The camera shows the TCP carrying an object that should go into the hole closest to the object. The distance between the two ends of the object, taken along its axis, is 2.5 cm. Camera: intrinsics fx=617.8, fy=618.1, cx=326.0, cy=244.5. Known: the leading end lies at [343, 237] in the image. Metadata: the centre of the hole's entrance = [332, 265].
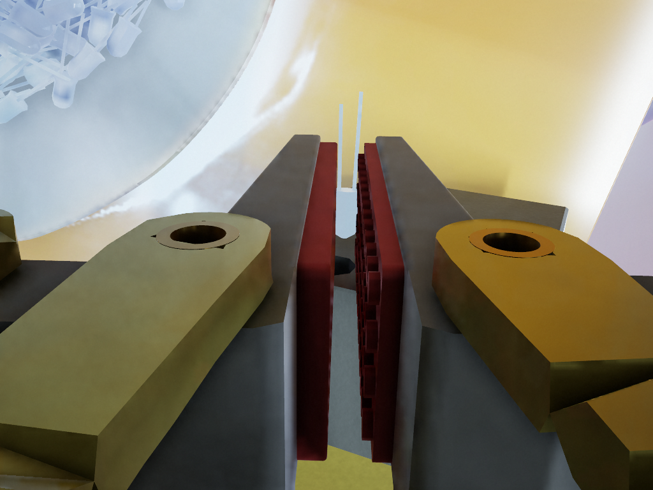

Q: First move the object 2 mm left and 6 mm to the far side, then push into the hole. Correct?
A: No. Swing the object's back end 11 degrees to the near side, pivoting on its leading end. Then make that move, and guide it straight in.
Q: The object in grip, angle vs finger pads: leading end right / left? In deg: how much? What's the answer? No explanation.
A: Left, 2 degrees
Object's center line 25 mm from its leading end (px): [352, 92]
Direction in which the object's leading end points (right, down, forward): [-0.05, 0.97, 0.22]
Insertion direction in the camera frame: [-0.03, 0.92, 0.40]
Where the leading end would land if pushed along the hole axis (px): [341, 280]
